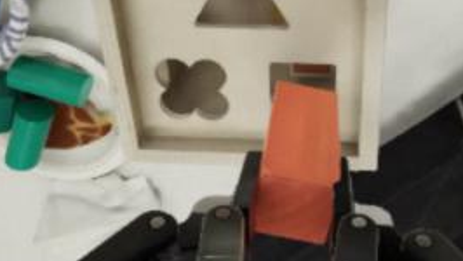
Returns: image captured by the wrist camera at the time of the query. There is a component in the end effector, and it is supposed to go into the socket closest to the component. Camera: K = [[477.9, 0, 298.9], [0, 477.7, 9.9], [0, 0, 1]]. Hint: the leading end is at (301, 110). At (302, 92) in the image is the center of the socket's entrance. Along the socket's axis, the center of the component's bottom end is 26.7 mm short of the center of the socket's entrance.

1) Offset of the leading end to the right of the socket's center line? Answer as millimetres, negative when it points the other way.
0.6
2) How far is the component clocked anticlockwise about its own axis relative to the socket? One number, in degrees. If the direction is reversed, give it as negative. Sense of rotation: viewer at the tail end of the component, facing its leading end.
-12
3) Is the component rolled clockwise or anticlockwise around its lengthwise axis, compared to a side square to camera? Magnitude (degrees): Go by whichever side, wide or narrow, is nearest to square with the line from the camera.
8° clockwise
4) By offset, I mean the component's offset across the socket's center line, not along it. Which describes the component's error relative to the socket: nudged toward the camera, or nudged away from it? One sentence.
It's nudged toward the camera.
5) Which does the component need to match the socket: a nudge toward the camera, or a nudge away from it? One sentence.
It needs a nudge away from the camera.
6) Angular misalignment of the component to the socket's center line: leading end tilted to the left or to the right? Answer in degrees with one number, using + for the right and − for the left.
-2
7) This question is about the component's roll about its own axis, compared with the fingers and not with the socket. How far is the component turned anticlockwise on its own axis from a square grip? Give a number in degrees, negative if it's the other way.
-10
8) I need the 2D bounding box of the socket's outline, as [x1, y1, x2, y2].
[268, 62, 336, 120]
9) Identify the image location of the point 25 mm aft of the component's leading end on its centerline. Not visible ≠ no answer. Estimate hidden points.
(299, 146)
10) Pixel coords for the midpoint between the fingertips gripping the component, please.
(297, 176)
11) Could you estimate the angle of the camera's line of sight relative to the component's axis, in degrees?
36
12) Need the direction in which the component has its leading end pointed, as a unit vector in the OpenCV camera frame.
[0.05, -0.41, 0.91]
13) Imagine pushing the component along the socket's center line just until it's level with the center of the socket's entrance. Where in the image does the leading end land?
(305, 80)
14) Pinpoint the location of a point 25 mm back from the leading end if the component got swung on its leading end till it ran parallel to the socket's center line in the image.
(297, 145)
